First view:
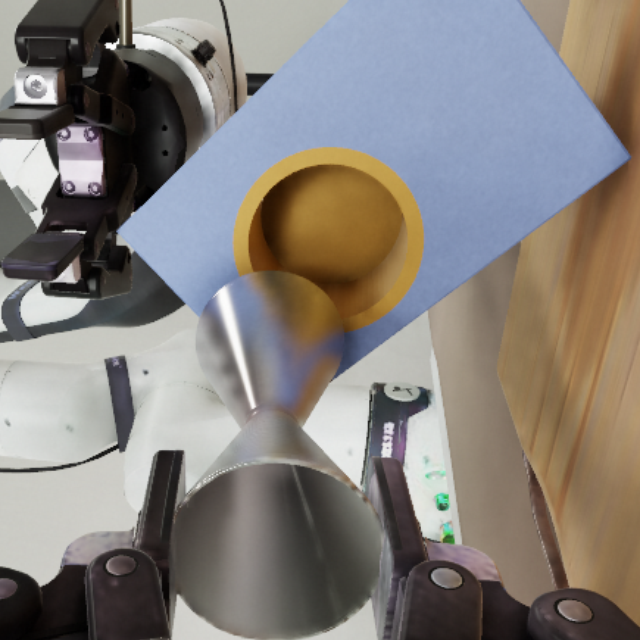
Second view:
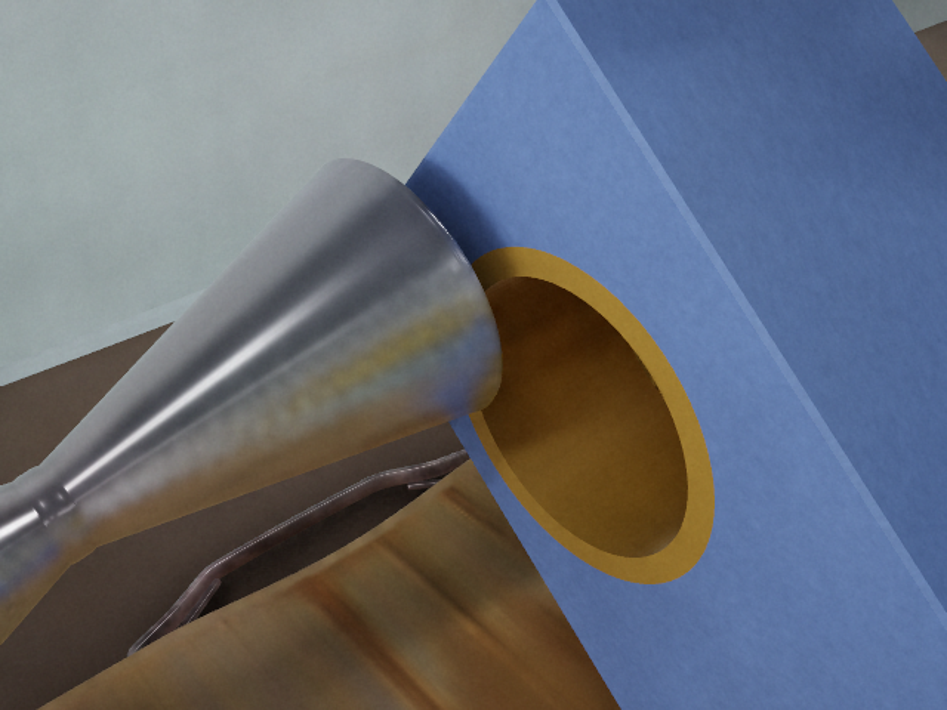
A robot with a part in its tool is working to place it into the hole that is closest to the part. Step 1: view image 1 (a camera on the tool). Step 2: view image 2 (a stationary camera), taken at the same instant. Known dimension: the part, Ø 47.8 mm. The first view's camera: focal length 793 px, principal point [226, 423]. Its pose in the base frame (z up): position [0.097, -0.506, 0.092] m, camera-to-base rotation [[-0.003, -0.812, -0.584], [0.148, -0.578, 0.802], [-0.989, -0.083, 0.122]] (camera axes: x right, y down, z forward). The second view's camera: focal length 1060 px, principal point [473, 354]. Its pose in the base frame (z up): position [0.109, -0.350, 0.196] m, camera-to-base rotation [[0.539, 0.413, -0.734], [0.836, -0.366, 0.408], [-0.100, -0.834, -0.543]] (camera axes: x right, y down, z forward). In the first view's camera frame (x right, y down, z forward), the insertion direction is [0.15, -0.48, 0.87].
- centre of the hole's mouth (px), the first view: [326, 245]
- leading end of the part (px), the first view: [269, 342]
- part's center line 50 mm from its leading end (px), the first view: [271, 408]
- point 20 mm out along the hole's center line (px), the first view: [324, 265]
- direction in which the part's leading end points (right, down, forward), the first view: [0.04, -0.44, 0.90]
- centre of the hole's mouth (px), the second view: [567, 420]
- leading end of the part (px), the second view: [401, 289]
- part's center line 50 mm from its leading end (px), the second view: [140, 459]
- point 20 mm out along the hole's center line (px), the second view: [470, 480]
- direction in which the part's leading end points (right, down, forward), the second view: [0.72, -0.52, 0.46]
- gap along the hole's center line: 8 mm
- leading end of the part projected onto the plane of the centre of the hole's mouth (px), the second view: [437, 272]
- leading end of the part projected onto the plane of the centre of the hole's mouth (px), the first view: [271, 334]
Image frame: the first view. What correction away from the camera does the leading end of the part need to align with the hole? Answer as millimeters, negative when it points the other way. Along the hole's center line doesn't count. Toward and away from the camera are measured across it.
-32
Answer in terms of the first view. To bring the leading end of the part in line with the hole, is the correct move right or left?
right
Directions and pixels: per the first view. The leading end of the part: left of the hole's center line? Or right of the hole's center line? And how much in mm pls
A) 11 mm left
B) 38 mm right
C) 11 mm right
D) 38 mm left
A
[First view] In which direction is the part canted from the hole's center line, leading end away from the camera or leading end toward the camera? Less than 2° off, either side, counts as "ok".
away
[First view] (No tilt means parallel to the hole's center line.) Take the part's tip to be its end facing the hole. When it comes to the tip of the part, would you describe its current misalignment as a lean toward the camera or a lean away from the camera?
Away
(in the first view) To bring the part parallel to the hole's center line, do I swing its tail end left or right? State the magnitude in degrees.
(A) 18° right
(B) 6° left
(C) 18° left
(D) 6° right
B
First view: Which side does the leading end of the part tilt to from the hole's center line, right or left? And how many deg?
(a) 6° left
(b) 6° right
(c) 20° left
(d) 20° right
a
